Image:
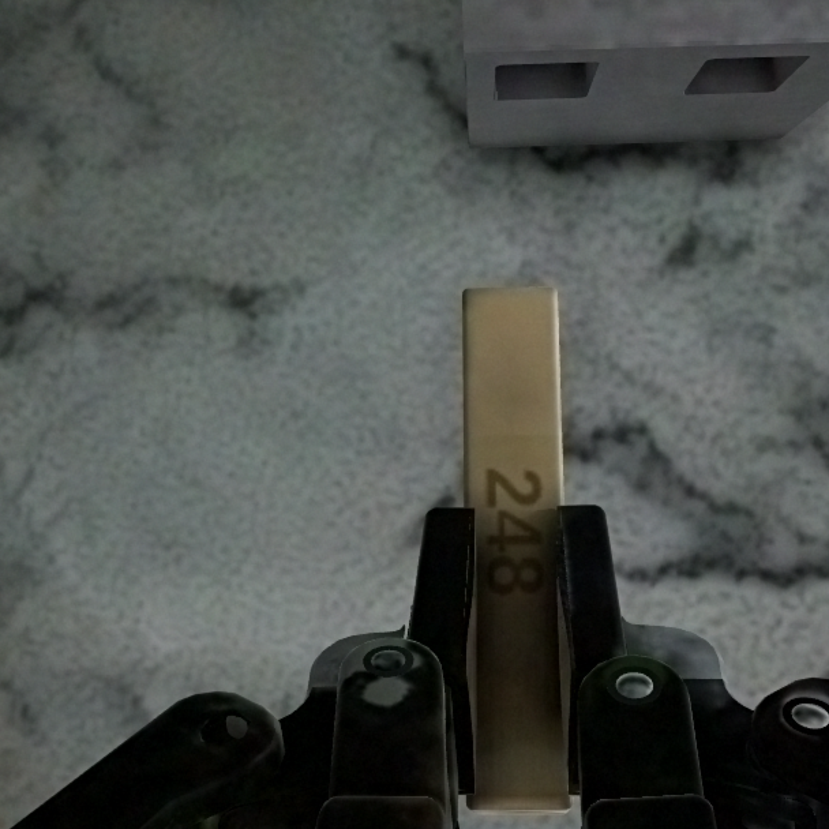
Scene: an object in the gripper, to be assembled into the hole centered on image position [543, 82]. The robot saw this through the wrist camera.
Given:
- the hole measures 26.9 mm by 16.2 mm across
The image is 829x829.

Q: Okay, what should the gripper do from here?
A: Tilt the object's rear end 20° away from the camera, pivoting on its leading end. Shift the object 6.5 mm right and 12.3 mm away from the camera. Then slide it straight in.
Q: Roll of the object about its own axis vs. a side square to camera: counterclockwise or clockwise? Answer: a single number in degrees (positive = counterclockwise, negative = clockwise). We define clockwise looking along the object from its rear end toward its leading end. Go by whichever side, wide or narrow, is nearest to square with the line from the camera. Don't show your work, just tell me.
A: +1
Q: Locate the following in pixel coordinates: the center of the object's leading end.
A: (510, 317)
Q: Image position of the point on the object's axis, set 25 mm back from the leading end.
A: (512, 470)
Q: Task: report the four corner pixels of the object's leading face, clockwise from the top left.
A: (461, 286), (557, 284), (554, 345), (469, 346)
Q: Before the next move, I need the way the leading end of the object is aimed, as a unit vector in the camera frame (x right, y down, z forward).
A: [-0.01, -0.96, 0.30]
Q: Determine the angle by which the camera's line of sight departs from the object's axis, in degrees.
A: 68
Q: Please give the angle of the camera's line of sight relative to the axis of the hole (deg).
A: 78
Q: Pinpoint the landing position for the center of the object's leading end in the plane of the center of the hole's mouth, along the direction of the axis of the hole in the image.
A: (502, 66)
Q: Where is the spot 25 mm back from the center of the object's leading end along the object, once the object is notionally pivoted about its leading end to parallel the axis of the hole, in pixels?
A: (516, 475)
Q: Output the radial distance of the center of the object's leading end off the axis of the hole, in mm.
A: 14.0
